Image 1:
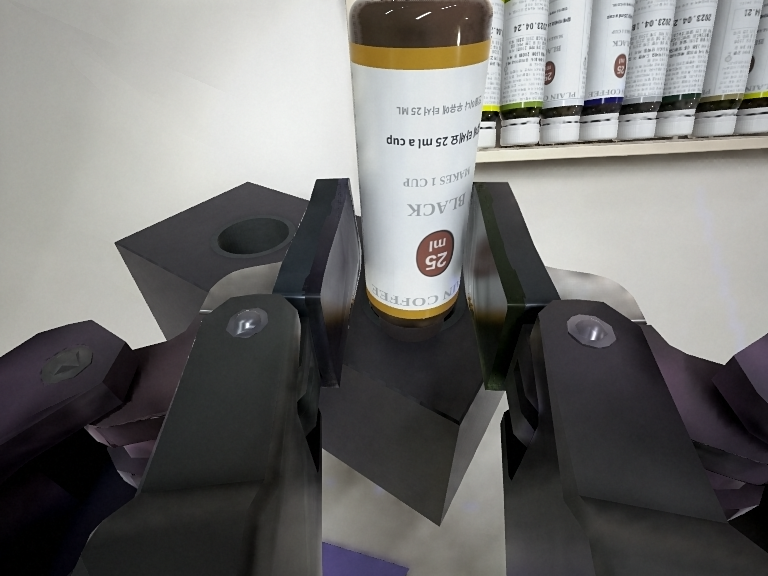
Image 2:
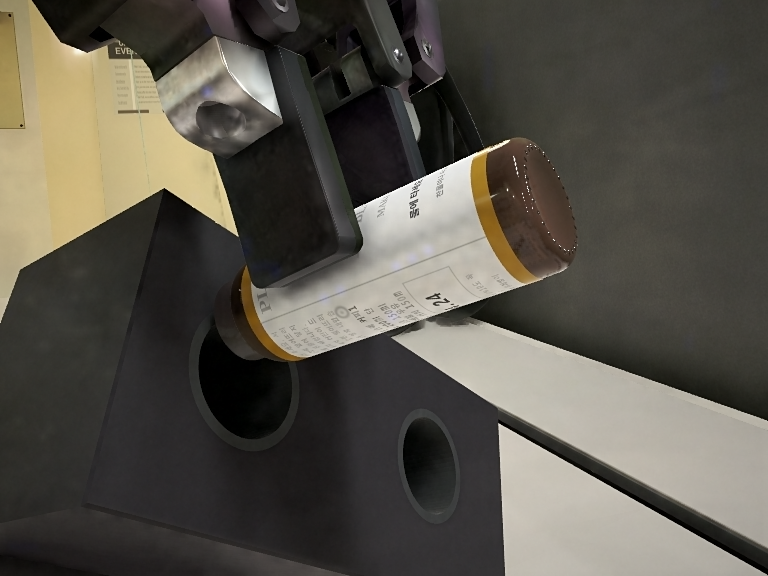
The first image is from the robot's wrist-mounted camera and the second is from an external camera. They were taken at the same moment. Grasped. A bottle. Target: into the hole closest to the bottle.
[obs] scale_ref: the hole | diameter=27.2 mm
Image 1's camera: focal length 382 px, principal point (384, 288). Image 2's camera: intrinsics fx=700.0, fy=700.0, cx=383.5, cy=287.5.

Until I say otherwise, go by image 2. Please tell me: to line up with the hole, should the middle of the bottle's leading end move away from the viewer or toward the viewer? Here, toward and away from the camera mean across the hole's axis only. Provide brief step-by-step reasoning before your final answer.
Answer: Image 2: leading end at (246, 319), hole at (248, 376)
Image 1: leading end at (411, 317), hole at (413, 297)
Let g be the gap along the axis, d the offset away from image 2's camera, and s the offset downward in image 2
s ≈ -11.7 mm
In image 2 it looks 2.9 mm out along the axis: 0.71 g + 0.7 d + 0.04 s = 2.9
In image 1 it looks -0.3 mm across the axis (right is positive): -0.99 d - 0.15 s = -0.3
Solving: g = 2.7 mm, d = 2.1 mm
=> Toward

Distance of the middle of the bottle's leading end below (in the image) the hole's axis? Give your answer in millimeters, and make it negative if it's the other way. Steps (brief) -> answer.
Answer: Leading end at (246, 319), hole at (248, 376)
Gap along the axis ≈ 2.7 mm
Pushed straight in, it lands at (237, 323)
Its miss has a component of 53.8 px toward the top of the picture
Scale that way ≈ 4.59 px/mm
Offset = 53.8 / 4.59 = 11.7 mm
=> -11.7

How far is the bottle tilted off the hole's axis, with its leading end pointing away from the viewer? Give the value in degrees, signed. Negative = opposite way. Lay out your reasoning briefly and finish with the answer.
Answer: If it were straight, the bottle would be seen about 47° from end-on
It's seen about 47° from end-on
Its back end leans 47 - 47 = 0°
=> 0
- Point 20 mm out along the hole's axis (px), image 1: (415, 242)
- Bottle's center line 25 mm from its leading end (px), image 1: (413, 242)
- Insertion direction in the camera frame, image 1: [0.01, 0.78, 0.63]
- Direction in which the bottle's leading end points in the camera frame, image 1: [0.03, 0.77, 0.64]
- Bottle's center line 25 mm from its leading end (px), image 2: (334, 285)
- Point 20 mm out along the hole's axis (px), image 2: (317, 354)
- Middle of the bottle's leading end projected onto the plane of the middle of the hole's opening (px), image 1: (410, 324)

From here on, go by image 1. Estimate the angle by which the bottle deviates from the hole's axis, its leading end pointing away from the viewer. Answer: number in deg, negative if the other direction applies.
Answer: 1
